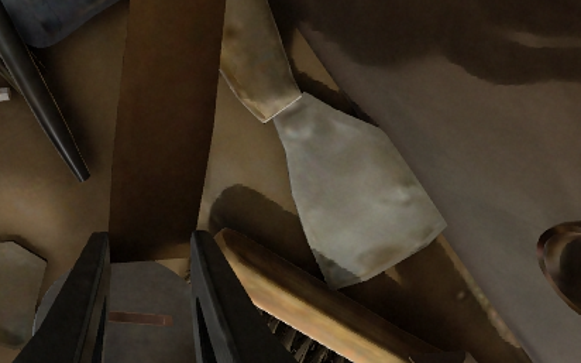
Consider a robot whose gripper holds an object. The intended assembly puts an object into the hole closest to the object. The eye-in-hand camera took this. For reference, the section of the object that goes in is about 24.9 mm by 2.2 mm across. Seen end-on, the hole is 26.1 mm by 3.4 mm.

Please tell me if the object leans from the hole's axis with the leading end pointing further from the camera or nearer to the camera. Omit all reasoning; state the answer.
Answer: further
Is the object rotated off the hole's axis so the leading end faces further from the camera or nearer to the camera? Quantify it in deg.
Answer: further, 15°
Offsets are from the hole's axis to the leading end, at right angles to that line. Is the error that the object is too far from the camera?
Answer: No
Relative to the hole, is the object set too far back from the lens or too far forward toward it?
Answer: Too far forward toward the lens, 3 mm.
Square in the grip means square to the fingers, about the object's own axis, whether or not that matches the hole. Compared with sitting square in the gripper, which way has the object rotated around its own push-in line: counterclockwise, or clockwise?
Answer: It has rotated counterclockwise, by 6 degrees.
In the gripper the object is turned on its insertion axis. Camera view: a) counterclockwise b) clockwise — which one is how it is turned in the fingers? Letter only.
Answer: a
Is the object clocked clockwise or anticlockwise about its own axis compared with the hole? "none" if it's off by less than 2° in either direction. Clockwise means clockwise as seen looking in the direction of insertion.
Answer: anticlockwise
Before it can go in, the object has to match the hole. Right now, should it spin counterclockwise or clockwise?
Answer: clockwise
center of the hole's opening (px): (123, 317)
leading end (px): (148, 260)
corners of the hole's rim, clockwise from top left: (83, 309), (163, 315), (164, 325), (81, 318)
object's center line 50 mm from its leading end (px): (163, 118)
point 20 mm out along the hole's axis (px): (127, 263)
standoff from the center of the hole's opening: 25 mm
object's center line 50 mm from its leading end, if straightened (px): (163, 95)
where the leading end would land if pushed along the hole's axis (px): (143, 327)
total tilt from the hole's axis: 15°
